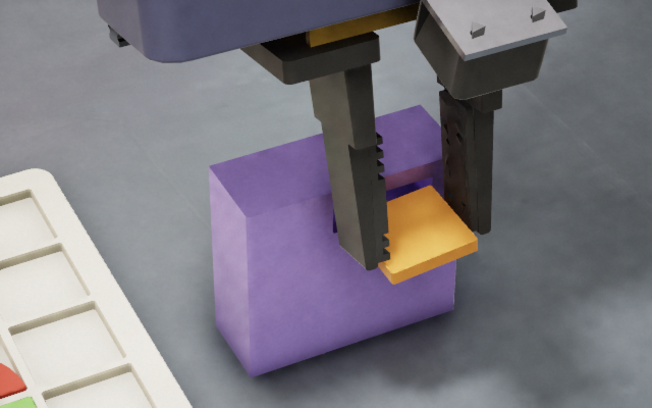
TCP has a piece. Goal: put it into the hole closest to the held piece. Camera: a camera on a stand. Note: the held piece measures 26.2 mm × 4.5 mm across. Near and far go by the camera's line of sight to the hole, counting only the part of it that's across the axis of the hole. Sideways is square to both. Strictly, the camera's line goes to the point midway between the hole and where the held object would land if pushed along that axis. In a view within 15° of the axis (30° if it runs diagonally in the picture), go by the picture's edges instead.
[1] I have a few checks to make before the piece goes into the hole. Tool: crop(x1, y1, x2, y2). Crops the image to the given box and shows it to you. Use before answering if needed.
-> crop(280, 110, 470, 300)
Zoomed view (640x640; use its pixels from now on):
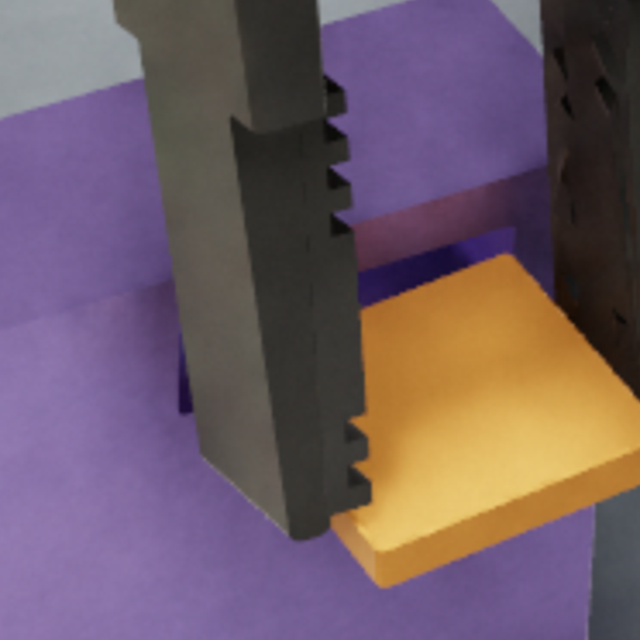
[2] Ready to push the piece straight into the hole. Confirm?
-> Not yet. Turn the piece 5° clockwise, as seen from its tail end. Then guide it straight in.
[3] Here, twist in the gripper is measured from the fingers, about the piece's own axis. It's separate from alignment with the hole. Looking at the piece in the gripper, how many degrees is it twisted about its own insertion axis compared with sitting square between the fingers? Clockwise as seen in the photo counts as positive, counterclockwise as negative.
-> -6°
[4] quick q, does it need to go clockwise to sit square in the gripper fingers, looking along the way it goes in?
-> yes
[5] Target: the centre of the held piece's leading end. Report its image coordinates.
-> (370, 324)
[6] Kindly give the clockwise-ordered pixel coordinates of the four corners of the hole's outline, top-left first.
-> (178, 327), (515, 224), (510, 313), (178, 416)
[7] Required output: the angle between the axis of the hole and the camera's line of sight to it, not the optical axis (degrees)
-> 47°
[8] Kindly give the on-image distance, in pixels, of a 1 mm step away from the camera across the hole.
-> 8.4
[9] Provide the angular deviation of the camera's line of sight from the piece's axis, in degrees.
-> 47°
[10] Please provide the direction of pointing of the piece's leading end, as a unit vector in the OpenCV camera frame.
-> [-0.45, -0.57, 0.69]
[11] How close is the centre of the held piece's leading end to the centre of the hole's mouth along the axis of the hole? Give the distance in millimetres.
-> 3.3 mm
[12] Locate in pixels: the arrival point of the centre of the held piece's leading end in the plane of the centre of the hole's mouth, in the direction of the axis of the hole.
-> (351, 302)
